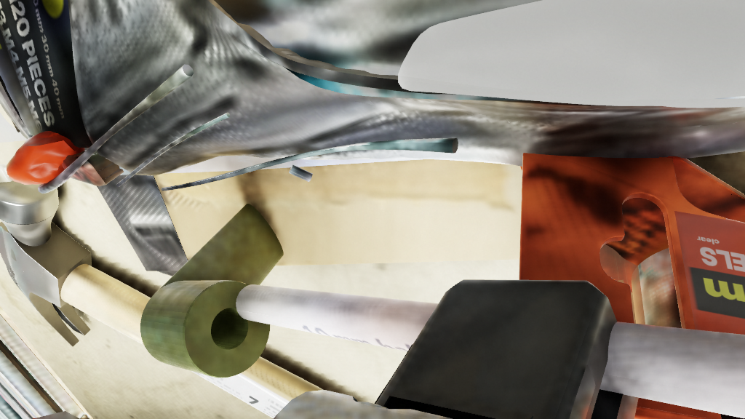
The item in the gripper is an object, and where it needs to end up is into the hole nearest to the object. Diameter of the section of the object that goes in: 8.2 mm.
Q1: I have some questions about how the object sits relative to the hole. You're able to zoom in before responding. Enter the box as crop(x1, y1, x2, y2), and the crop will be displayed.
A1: crop(180, 239, 360, 419)
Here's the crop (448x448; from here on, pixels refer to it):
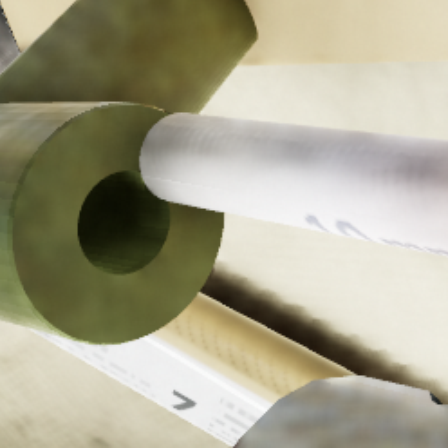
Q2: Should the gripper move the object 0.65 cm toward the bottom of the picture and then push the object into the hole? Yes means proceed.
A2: No. Tilt the object's back end 3° toward the top of the picture, pivoting on its leading end. Then make that move, and guide it straight in.
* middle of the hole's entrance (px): (125, 222)
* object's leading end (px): (176, 156)
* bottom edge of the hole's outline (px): (117, 275)
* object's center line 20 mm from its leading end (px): (304, 175)
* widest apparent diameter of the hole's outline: 106 px
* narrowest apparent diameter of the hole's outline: 90 px
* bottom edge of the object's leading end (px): (168, 201)
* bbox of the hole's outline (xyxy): [77, 170, 170, 274]
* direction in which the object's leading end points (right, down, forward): [-0.70, 0.05, 0.71]
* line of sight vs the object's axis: 32°
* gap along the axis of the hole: 0.76 cm
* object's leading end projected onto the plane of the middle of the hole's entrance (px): (135, 154)
